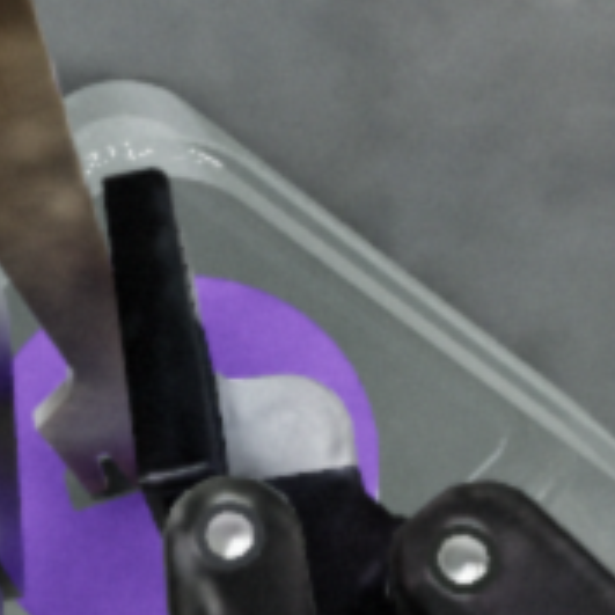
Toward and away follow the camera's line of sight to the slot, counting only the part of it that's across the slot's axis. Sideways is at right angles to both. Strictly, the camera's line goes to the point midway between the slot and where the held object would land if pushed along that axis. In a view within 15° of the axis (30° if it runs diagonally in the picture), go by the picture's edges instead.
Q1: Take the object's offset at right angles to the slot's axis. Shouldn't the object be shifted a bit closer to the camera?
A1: No

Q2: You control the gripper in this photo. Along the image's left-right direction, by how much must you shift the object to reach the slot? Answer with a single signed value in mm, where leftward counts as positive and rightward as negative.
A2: -2 mm

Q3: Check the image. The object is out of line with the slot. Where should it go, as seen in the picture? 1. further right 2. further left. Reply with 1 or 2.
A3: 1

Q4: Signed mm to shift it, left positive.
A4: -2 mm

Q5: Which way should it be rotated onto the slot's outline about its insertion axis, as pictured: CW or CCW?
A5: CCW

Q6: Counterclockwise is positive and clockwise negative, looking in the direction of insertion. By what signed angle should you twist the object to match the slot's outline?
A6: +7°

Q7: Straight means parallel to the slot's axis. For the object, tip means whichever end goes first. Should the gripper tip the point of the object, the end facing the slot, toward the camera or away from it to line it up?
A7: Toward the camera

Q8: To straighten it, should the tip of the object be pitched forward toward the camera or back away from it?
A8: The tip should be pitched forward toward the camera.

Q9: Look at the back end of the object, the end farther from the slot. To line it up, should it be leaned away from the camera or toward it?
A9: Away
